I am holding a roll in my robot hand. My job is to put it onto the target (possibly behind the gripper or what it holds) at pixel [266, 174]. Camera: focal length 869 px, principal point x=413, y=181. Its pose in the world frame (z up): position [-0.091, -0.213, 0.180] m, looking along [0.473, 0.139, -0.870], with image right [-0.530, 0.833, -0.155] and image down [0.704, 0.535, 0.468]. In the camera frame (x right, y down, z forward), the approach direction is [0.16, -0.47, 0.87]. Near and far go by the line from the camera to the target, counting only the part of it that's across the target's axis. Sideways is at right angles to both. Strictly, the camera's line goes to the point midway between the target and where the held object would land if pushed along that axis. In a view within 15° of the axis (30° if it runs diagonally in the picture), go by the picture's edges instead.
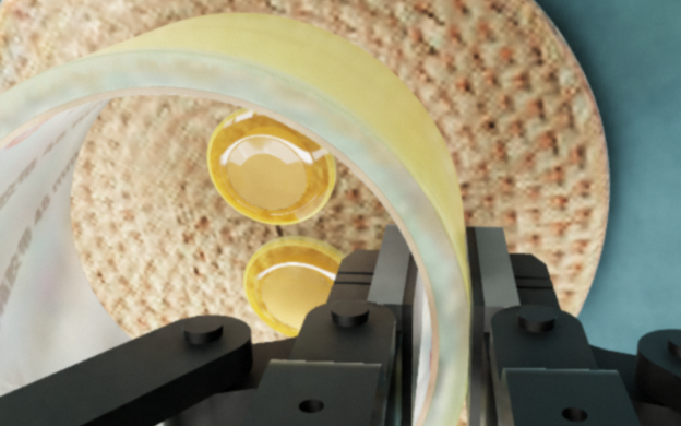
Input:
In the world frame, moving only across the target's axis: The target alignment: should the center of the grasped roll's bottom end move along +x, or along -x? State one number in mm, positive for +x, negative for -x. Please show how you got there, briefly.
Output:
Move right ≈ -3.5 mm, along [0.00, 1.00, 0.00]
Move to the far side ≈ -1.9 mm, along [1.00, 0.00, 0.00]
x: -3.5 × 0.0 + -1.9 × 1.0 = -1.9 mm
Answer: -1.9

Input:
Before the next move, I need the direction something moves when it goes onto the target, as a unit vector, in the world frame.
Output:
[0.00, 0.00, -1.00]

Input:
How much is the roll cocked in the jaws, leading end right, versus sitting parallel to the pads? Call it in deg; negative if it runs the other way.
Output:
-1

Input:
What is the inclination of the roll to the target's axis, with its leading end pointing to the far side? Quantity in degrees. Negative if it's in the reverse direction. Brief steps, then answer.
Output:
If it were straight, the roll would be seen about 37° from end-on
It's seen about 23° from end-on
Its rear end leans 37 - 23 = 14° to the near side, so its leading end points to the far side
Answer: 14

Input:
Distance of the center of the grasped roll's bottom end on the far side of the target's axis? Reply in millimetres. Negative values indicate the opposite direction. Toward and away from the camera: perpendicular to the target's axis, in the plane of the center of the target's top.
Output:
1.9

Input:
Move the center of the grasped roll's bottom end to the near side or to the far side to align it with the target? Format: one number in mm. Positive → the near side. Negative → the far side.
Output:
1.9

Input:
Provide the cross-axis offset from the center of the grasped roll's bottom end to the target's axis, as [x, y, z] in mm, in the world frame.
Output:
[-1.9, -3.5, 0.0]

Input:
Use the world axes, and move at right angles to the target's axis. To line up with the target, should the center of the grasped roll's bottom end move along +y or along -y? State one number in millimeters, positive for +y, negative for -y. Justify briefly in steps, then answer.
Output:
Move right ≈ -3.5 mm, along [0.00, 1.00, 0.00]
Move to the far side ≈ -1.9 mm, along [1.00, 0.00, 0.00]
y: -3.5 × 1.0 + -1.9 × 0.0 = -3.5 mm
Answer: -3.5
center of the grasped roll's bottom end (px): x=252, y=227
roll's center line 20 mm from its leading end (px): x=230, y=262
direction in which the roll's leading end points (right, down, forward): [0.03, -0.29, 0.96]
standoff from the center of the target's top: 17.1 mm
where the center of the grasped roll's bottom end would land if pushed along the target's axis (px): x=275, y=188
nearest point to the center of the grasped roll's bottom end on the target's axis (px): x=241, y=212
